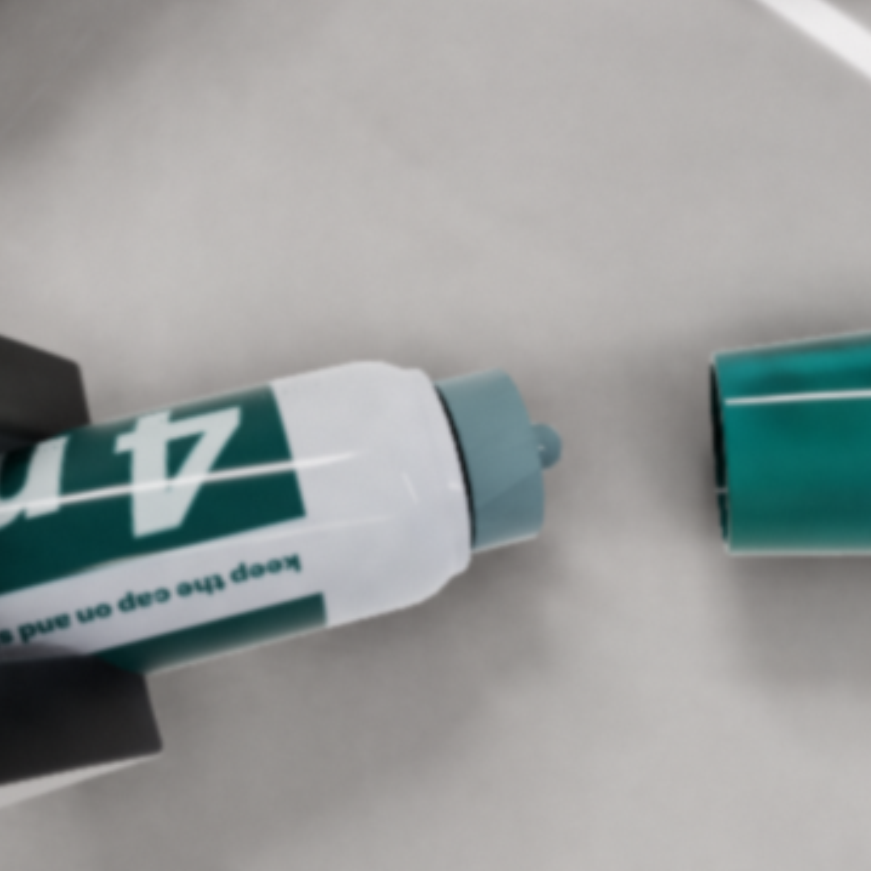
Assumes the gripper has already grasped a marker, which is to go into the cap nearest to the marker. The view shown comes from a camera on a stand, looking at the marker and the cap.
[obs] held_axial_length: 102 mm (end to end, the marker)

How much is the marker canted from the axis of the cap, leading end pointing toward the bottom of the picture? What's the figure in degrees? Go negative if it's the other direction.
-8
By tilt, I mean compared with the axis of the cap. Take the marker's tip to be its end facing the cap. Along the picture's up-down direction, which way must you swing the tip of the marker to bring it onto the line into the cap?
Downward
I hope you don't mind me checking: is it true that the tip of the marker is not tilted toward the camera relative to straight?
Yes
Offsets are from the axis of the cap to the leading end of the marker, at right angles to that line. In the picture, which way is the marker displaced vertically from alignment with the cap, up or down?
Up
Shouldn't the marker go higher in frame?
No
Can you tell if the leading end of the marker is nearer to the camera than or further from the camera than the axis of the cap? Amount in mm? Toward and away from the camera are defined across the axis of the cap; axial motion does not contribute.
Can't tell exactly from this view: somewhere between 6.0 mm nearer and 8.0 mm further. A closer look or another angle would help.
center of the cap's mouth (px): [718, 453]
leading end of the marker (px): [561, 441]
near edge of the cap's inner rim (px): [724, 454]
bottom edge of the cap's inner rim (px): [725, 545]
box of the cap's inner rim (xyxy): [710, 362, 727, 544]
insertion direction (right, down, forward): [1.00, -0.08, 0.00]
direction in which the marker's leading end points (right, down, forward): [0.90, -0.24, 0.37]
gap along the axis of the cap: 11.4 mm
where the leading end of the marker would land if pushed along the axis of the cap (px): [716, 429]
